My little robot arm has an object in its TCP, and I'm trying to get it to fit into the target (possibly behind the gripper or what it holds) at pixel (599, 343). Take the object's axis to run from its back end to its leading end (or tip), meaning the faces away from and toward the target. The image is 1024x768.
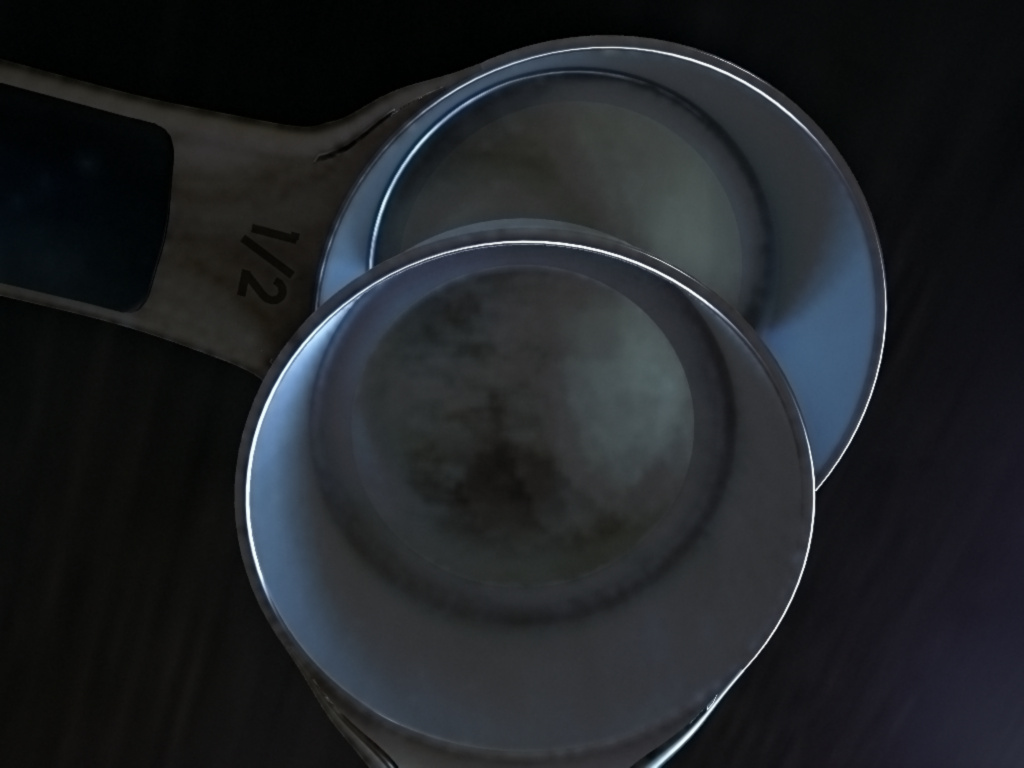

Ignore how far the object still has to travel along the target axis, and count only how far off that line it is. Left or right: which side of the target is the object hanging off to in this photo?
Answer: left
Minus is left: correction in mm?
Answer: 12.2 mm
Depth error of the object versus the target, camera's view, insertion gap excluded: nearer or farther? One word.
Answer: farther
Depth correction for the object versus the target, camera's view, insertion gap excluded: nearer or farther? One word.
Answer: nearer
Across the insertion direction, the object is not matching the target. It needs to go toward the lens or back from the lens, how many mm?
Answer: Toward the lens, 7.4 mm.
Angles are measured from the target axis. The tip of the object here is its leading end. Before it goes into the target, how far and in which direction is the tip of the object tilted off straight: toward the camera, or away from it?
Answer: 3° away from the camera
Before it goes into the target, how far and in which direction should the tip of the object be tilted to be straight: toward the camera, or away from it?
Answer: 3° toward the camera
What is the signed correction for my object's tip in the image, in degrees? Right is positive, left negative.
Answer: -2°
